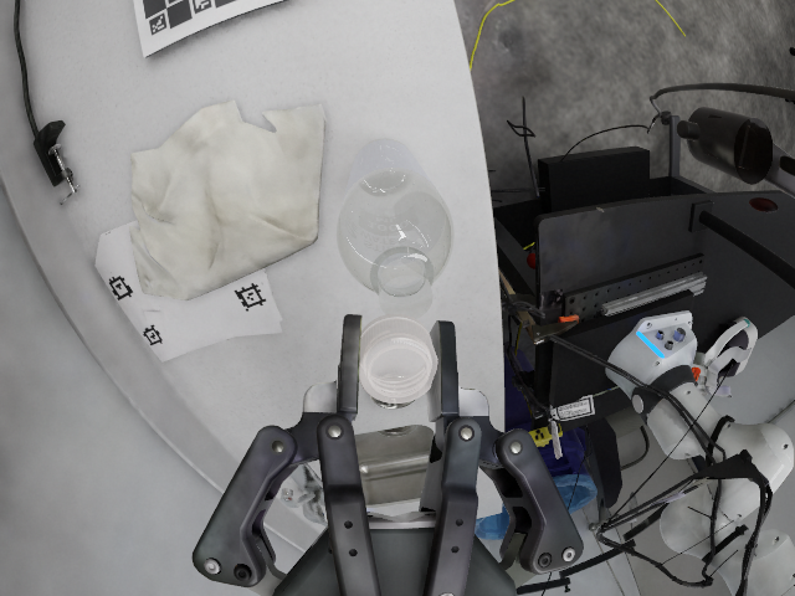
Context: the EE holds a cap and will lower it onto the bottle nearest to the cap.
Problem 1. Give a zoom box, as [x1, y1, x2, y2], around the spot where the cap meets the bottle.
[280, 230, 520, 470]
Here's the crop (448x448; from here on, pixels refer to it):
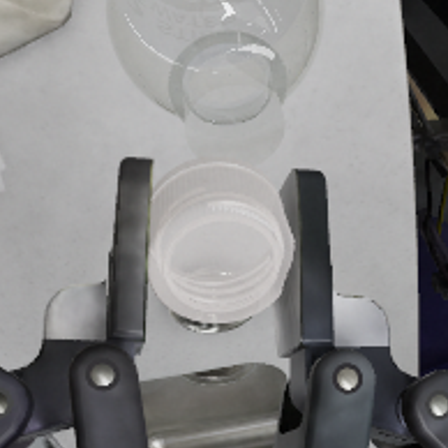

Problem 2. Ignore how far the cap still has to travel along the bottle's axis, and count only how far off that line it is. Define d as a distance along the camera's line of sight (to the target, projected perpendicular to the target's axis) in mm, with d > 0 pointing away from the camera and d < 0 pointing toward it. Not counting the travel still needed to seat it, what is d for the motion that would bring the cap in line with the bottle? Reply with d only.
-12.8

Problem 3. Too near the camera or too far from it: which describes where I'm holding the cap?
Too far from it.

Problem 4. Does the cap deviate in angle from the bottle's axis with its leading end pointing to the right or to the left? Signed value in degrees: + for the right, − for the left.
-3

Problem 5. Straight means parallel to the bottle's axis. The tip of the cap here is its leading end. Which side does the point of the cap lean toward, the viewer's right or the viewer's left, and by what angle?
The viewer's left, 3°

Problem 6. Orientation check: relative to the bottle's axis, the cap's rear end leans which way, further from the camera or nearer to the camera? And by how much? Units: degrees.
10° nearer

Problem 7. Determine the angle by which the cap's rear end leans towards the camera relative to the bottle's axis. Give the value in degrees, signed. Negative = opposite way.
+10
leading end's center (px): (213, 219)
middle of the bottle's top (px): (228, 89)
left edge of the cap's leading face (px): (144, 228)
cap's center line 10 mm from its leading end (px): (217, 243)
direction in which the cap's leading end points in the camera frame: [-0.09, -0.37, 0.92]
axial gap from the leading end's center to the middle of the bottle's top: 34.2 mm
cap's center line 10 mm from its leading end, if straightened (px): (216, 249)
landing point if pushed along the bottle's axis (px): (205, 135)
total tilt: 11°
